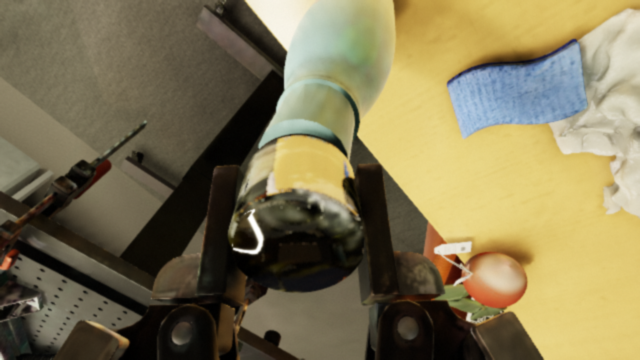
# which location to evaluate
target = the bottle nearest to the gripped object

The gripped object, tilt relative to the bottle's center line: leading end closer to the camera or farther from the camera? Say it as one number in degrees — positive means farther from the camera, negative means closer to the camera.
7
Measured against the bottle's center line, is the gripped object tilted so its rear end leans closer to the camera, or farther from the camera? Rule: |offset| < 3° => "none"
closer
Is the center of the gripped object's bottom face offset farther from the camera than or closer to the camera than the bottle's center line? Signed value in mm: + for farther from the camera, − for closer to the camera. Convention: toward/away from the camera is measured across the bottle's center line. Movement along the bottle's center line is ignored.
5.4
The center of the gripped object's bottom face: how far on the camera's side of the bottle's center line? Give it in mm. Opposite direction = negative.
-5.4
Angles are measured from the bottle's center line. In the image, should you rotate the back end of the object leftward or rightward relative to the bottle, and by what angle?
Leftward, 11°
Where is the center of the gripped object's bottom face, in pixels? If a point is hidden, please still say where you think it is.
[300, 180]
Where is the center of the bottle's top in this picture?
[302, 161]
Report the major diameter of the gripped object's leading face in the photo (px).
104 px
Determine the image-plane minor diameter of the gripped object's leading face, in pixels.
86 px
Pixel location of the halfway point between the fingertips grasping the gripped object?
[300, 176]
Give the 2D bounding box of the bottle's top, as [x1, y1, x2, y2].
[257, 119, 348, 196]
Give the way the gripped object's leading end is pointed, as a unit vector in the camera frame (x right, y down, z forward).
[-0.05, -0.56, 0.83]
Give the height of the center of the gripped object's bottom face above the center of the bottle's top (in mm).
3.8 mm
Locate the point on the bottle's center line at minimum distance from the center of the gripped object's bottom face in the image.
[300, 167]
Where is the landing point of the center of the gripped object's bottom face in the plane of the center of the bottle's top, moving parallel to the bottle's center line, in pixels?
[302, 173]
